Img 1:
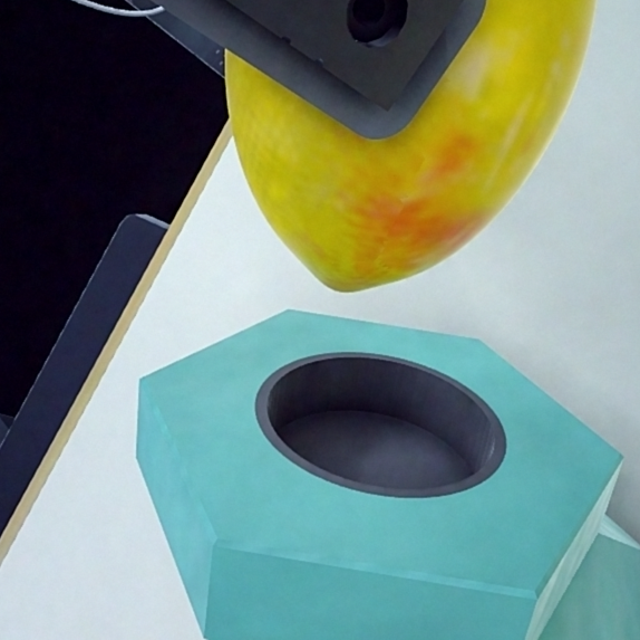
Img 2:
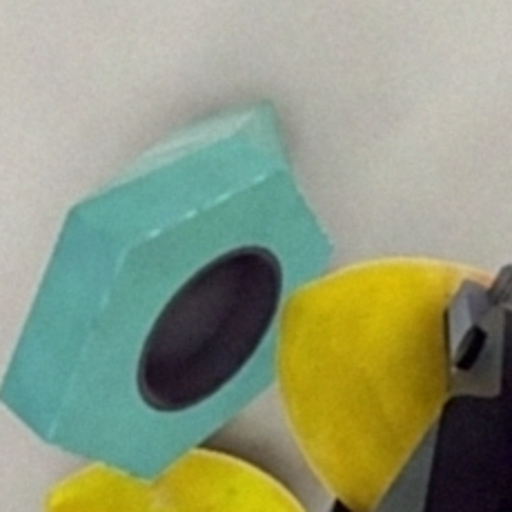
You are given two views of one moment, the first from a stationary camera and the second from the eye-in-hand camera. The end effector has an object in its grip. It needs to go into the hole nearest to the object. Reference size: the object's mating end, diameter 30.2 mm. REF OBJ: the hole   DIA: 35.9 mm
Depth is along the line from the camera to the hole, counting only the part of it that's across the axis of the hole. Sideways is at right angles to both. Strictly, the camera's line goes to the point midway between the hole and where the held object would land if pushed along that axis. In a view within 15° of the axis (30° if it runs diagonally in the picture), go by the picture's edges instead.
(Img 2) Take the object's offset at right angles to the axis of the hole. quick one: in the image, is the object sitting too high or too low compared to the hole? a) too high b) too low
a

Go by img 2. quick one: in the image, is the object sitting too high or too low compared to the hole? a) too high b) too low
a

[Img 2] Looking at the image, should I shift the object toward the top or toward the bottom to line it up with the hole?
Shift it toward the bottom of the image.

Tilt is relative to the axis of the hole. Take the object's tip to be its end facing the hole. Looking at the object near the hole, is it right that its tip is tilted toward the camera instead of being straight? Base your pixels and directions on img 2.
Yes

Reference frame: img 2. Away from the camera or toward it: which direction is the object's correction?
Away from the camera.
